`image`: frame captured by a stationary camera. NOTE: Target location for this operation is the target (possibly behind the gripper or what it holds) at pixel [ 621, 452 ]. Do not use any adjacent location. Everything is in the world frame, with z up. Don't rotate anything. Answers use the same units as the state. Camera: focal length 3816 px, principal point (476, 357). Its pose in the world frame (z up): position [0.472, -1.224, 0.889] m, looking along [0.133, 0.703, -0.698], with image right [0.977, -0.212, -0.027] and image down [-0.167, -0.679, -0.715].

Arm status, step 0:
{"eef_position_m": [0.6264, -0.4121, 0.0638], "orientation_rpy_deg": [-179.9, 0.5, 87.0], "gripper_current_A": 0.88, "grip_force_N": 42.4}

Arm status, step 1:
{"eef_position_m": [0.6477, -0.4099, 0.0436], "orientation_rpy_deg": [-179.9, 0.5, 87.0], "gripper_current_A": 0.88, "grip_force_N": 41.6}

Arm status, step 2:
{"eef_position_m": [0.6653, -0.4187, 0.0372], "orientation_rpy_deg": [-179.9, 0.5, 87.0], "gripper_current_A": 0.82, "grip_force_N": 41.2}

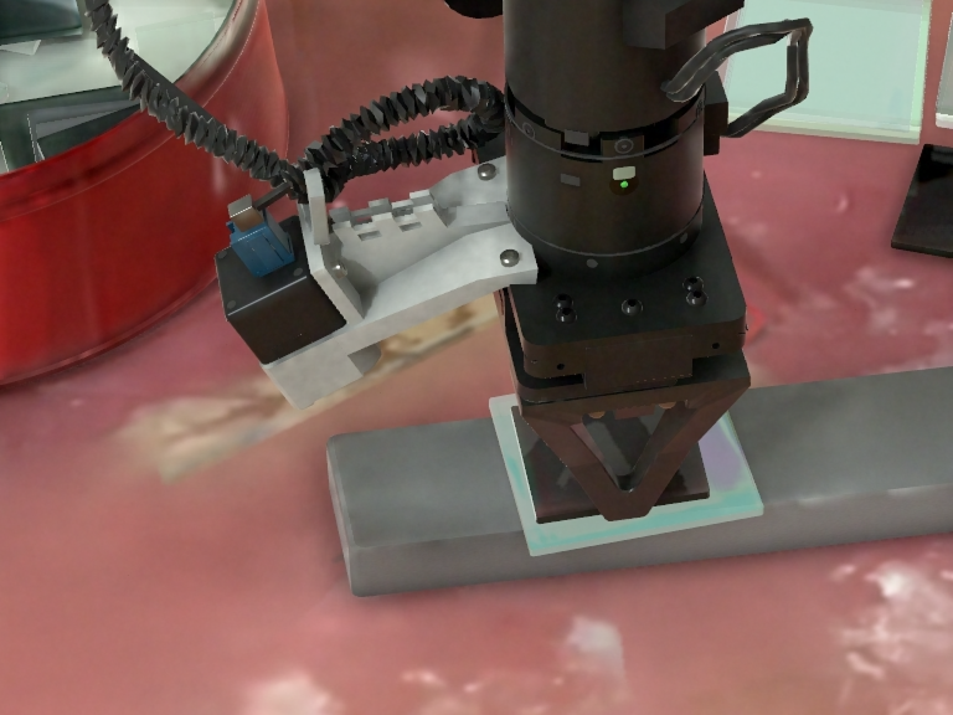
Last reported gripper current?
0.82 A

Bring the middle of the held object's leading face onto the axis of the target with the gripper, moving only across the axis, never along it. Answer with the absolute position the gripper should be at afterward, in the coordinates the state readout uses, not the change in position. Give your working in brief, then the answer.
Now at [0.6653, -0.4187, 0.0372]
Move by [0.0061, 0.0110, 0.0000]
x: 0.6653 + 0.0061 = 0.6714
y: -0.4187 + 0.0110 = -0.4077
z: 0.0372 + 0.0000 = 0.0372
Answer: [0.6714, -0.4077, 0.0372]
